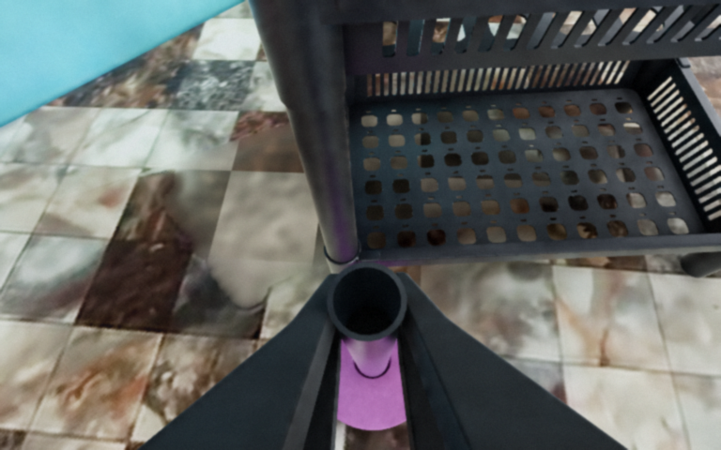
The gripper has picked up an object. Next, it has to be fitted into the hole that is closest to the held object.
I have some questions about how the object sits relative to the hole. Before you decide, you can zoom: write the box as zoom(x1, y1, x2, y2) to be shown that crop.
zoom(310, 310, 410, 410)
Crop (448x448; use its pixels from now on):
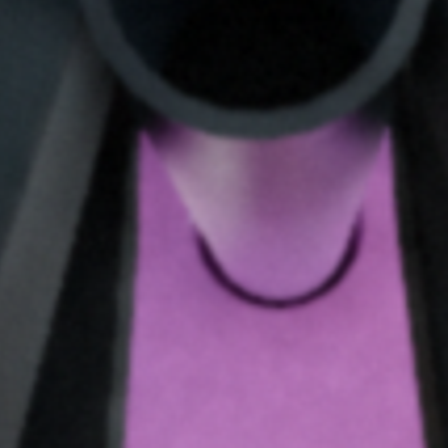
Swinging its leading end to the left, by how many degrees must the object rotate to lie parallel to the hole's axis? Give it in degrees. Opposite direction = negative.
0
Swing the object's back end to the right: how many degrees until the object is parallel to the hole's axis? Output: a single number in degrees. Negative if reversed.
0
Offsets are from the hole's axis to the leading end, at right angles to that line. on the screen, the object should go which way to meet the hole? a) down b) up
b
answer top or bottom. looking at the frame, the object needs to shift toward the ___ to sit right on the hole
top
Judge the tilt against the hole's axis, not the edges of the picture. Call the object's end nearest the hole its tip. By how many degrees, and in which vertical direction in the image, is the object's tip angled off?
2° up
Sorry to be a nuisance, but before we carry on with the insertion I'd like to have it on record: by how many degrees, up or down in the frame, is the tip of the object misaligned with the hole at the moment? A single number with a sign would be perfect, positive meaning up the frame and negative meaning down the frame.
+2°
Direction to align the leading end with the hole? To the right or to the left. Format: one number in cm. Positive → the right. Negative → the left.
0.0
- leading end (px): (278, 223)
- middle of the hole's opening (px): (277, 213)
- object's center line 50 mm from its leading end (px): (274, 176)
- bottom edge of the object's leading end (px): (279, 300)
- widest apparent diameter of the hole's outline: 185 px
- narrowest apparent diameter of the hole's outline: 174 px
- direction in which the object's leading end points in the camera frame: [0.04, 0.41, 0.91]
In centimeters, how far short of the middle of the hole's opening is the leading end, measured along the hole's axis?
Hard to tell from nearly end-on: about 0 to 2.2 cm. A look from the side would help.
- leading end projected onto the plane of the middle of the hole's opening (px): (278, 227)
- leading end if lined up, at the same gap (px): (277, 210)
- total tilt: 2 degrees
